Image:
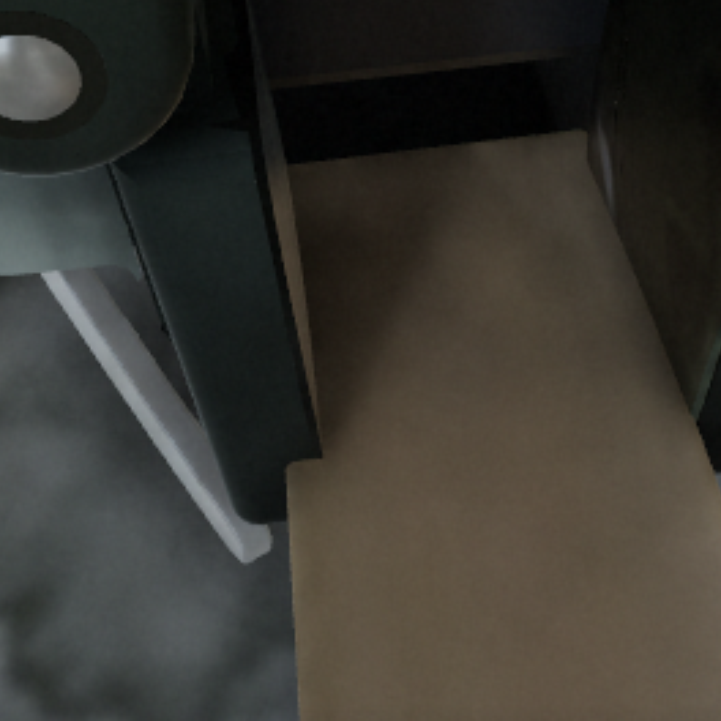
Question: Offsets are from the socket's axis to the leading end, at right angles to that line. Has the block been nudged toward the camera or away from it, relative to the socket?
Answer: Away from it
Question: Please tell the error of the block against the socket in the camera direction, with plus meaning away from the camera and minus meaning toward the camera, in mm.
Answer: +3.6 mm
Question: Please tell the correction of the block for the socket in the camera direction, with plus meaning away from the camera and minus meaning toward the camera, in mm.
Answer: -3.6 mm
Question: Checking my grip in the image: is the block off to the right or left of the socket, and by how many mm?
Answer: Left, 0.9 mm
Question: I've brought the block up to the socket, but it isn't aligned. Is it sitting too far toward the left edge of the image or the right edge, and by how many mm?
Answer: The left edge, 0.9 mm
